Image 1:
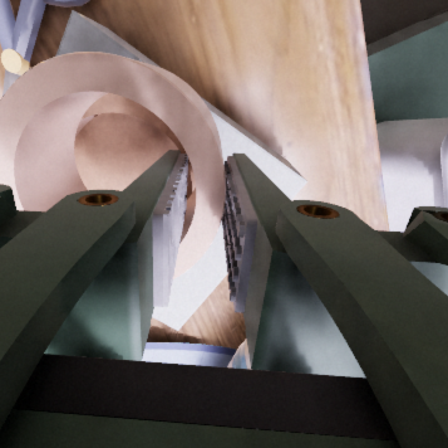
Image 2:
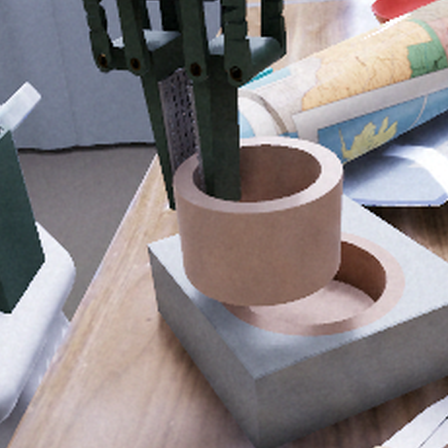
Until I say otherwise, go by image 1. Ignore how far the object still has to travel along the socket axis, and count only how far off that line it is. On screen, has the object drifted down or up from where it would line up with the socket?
Up
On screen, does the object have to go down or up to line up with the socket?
Down
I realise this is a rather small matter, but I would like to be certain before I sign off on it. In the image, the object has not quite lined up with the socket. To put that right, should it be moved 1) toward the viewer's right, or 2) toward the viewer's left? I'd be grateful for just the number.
2
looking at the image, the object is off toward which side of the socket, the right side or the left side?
the right side
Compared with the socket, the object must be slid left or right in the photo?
Left
